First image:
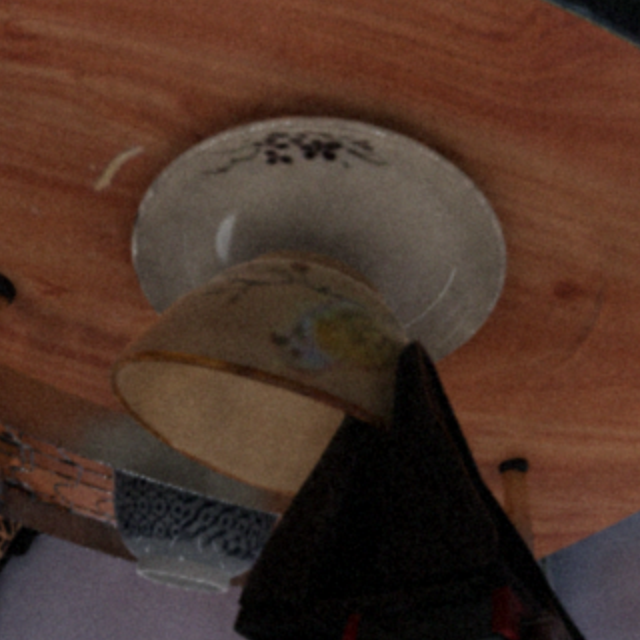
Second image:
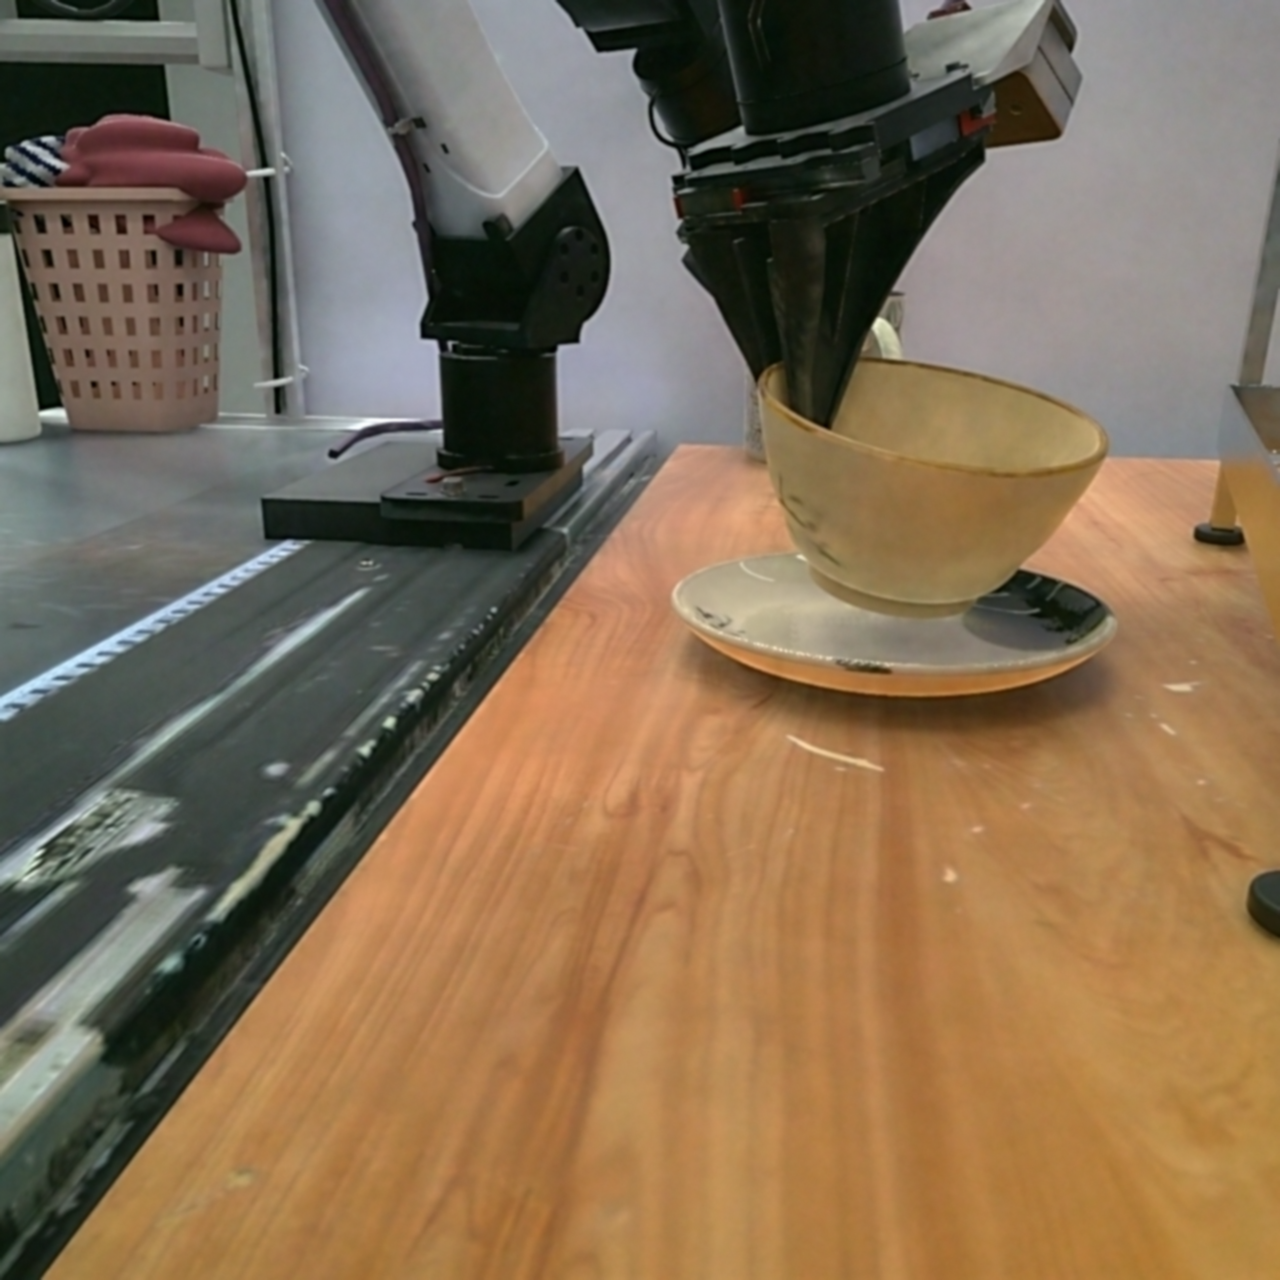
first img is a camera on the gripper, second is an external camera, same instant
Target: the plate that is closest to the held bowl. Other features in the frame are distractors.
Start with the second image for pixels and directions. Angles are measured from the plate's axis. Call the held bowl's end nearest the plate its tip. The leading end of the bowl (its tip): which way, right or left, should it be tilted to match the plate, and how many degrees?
Right, 7°
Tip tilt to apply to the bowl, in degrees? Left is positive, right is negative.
-7°
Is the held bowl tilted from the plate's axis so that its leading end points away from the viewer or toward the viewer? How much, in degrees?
8° away
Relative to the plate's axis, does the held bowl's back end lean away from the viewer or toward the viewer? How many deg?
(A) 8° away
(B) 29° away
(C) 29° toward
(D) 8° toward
D
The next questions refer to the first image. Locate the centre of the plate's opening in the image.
(319, 286)
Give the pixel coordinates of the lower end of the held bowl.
(313, 300)
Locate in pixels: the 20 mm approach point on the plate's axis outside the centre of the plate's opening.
(315, 325)
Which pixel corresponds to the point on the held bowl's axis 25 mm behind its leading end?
(295, 354)
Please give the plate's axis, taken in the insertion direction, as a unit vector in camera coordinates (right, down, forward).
[0.05, -0.70, 0.71]
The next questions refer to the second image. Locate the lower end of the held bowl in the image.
(890, 581)
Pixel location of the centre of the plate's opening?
(886, 601)
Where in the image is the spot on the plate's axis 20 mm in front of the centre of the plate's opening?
(890, 545)
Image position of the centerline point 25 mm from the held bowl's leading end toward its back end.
(905, 514)
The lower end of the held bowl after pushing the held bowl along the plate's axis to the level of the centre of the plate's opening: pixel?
(889, 602)
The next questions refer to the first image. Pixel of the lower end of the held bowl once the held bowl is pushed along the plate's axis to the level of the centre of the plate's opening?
(314, 286)
